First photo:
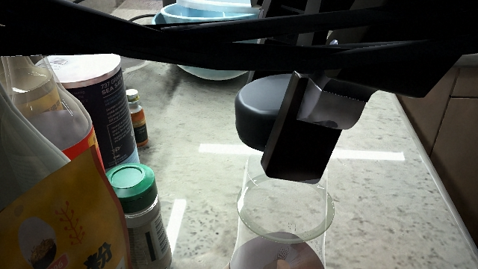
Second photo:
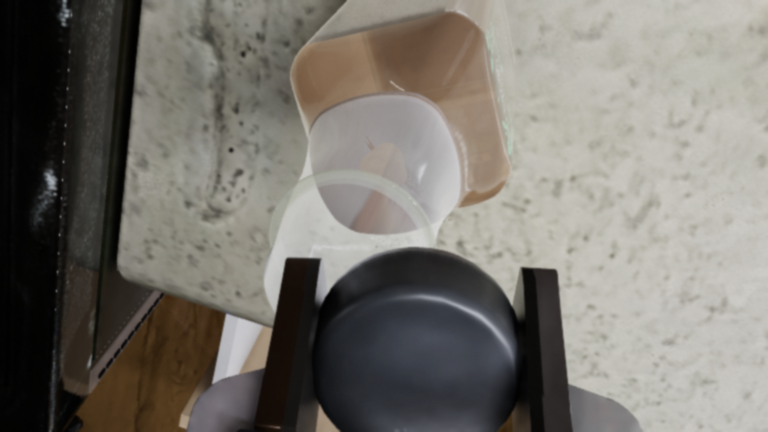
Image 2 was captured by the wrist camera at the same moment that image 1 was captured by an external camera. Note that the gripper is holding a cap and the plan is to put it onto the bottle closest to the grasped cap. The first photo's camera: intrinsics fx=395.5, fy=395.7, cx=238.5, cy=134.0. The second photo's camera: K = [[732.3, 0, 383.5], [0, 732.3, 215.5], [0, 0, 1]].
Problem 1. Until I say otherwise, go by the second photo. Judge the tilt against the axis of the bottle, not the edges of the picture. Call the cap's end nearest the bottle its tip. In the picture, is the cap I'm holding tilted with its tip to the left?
Yes
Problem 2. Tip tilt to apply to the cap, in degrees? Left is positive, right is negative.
-4°
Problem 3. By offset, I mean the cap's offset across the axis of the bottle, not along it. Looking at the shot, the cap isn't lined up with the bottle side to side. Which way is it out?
Right
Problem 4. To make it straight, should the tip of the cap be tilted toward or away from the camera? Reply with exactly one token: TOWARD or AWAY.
TOWARD
